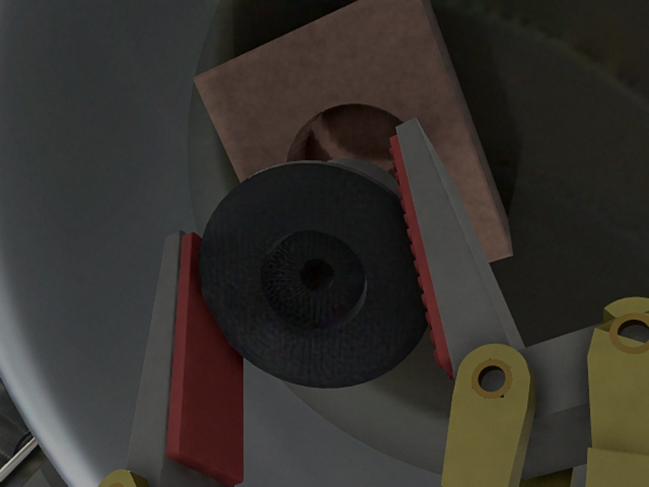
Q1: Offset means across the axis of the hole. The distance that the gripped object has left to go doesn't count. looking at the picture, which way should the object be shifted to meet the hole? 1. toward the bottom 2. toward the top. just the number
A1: 2
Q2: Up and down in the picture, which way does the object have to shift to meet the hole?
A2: Up
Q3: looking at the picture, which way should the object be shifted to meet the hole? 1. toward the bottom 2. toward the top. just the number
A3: 2
